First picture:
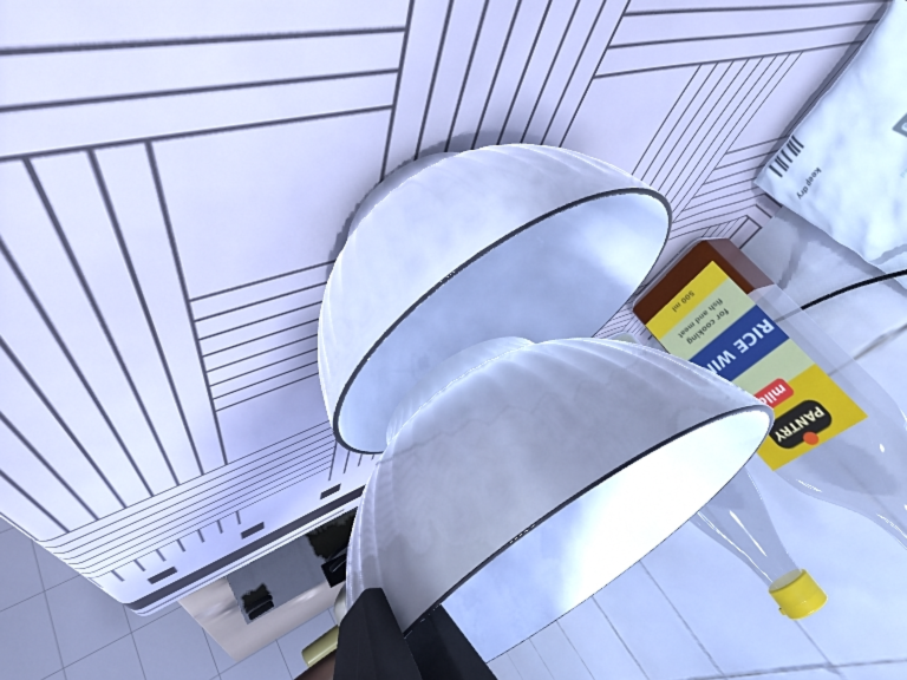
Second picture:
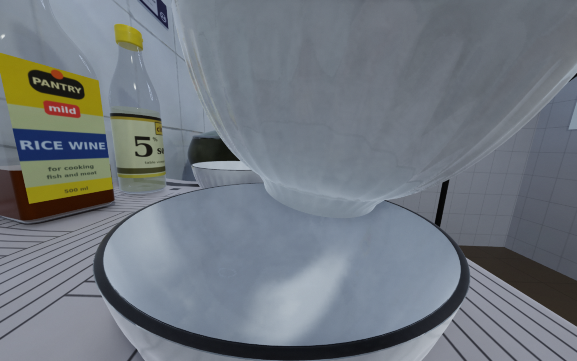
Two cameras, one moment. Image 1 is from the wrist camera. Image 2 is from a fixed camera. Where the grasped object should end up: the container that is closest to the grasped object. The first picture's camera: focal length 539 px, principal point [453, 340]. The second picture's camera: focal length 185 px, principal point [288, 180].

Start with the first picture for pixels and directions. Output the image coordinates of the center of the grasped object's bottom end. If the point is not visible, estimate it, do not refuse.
[468, 403]

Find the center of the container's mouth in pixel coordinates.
[511, 343]

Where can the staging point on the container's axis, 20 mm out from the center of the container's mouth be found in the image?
[550, 396]

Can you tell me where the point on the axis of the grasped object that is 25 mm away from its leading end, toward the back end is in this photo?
[513, 469]

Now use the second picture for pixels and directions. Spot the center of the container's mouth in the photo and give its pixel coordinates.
[285, 208]

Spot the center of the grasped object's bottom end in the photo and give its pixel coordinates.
[318, 188]

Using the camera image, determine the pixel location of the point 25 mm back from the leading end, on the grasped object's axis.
[328, 138]

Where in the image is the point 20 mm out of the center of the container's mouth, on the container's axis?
[287, 162]

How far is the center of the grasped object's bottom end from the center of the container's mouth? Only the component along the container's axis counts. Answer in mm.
7 mm

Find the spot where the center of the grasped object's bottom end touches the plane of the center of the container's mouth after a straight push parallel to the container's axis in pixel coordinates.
[317, 200]

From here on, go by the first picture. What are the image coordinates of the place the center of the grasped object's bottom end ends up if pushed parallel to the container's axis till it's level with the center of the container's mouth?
[456, 386]

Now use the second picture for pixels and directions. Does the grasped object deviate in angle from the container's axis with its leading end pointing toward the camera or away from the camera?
away

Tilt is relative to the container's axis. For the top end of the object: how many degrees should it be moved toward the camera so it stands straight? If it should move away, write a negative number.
-10.4°

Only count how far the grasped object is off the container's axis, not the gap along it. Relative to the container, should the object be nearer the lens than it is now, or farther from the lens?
Nearer

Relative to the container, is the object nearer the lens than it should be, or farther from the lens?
Farther
